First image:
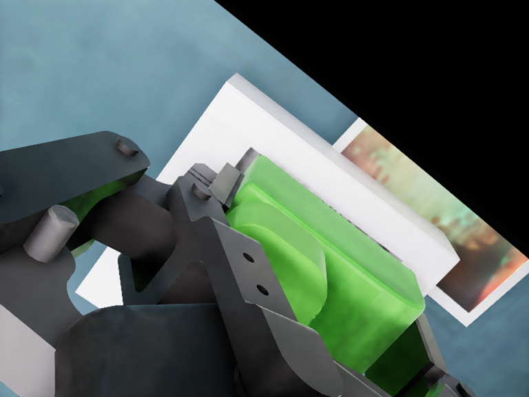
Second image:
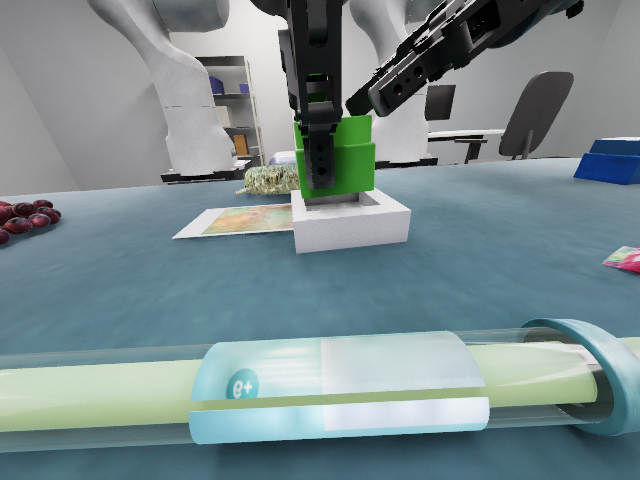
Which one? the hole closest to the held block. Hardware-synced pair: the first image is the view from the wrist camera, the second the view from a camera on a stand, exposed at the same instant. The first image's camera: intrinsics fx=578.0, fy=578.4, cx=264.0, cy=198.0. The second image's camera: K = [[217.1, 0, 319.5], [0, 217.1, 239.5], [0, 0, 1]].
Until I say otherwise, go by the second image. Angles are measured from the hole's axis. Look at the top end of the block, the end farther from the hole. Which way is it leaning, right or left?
Left
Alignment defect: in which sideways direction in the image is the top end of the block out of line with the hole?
Left
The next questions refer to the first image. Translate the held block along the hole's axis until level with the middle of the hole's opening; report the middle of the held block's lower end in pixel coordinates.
(279, 267)
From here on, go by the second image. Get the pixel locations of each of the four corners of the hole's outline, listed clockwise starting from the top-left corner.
(301, 192), (359, 187), (381, 204), (306, 211)
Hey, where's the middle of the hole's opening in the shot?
(336, 198)
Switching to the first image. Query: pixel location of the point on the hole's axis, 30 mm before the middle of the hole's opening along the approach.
(263, 317)
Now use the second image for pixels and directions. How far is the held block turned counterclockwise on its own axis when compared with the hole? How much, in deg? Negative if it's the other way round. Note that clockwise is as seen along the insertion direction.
-1
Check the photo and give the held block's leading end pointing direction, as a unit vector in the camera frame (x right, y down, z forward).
[0.08, 0.87, 0.48]
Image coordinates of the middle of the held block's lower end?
(332, 185)
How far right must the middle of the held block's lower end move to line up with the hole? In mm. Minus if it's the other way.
4.2
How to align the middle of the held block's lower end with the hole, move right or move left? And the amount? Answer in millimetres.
right, 4.2 mm
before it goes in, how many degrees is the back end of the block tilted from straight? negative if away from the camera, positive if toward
+2°
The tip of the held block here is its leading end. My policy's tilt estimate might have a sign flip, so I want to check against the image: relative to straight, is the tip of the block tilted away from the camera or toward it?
The tip is tilted away from the camera.
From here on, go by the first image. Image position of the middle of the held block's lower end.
(277, 283)
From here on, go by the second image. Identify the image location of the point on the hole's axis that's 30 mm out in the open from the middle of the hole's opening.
(336, 166)
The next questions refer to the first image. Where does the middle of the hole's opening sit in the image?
(269, 274)
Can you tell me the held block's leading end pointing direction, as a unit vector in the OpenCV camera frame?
[0.07, -0.26, 0.96]
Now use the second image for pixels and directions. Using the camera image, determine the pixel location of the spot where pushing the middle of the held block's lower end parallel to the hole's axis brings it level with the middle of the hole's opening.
(332, 198)
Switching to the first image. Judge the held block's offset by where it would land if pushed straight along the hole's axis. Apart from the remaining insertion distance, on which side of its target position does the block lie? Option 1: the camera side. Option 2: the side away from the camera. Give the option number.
1
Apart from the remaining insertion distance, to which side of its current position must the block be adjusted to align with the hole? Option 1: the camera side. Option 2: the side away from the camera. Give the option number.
2
